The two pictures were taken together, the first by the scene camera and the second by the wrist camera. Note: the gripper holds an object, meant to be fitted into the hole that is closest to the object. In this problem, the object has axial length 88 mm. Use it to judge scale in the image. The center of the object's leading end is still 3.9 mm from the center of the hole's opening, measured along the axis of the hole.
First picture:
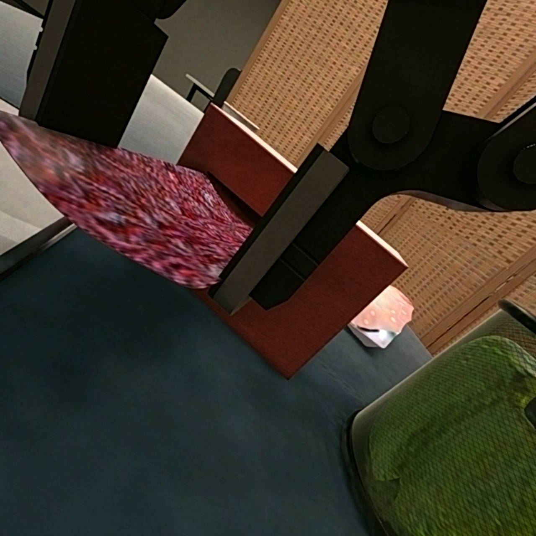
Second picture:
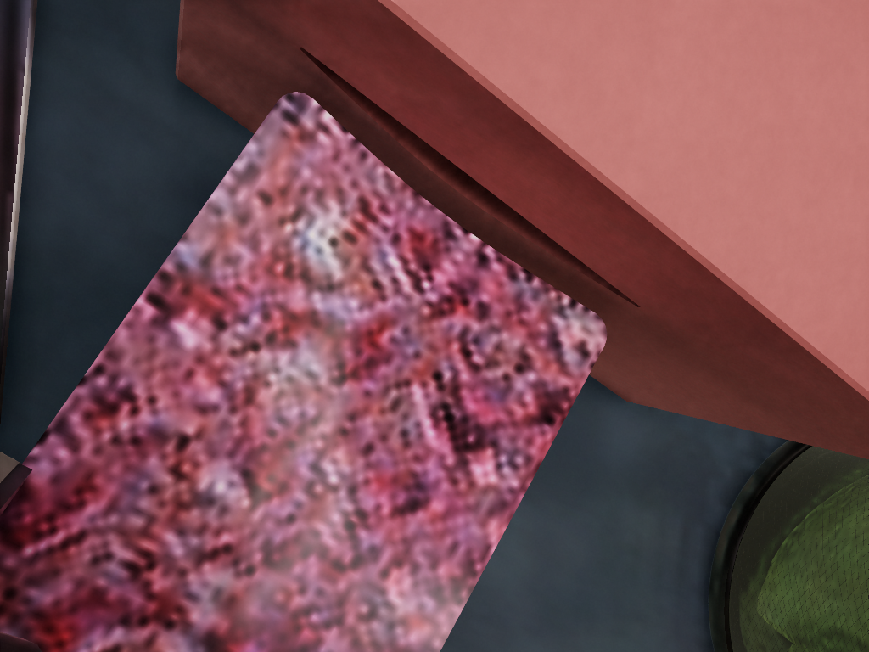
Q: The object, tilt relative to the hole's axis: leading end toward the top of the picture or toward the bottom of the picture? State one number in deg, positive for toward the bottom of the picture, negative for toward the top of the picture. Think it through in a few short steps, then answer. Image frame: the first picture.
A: Leading end at [243, 216]
50 mm back along its center line: [186, 212]
If it were straight, that would be at [180, 222]
The difference has a component of 9.3 px toward the top of the picture
At about 3.33 px/mm, that's 9.3 / 3.33 = 2.8 mm
Its rear end leans asin(2.8 / 50) = 3° that way, so its leading end points toward the bottom of the picture
=> +3
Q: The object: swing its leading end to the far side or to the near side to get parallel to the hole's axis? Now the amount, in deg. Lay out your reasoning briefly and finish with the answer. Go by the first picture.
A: Leading end at [243, 216]
50 mm back along its center line: [186, 212]
If it were straight, that would be at [180, 222]
The difference has a component of 7.3 px to the near side
At about 2.79 px/mm, that's 7.3 / 2.79 = 2.6 mm
Its rear end leans asin(2.6 / 50) = 3° that way, so its leading end points to the far side
=> near side, 3°
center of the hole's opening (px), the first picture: [246, 215]
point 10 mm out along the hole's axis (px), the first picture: [238, 216]
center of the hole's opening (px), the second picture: [471, 190]
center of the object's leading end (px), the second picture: [456, 214]
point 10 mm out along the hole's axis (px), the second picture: [433, 250]
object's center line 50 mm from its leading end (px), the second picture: [256, 539]
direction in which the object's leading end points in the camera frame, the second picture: [0.50, -0.84, 0.21]
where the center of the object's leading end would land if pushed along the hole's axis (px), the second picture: [471, 190]
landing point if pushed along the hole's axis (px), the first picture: [246, 215]
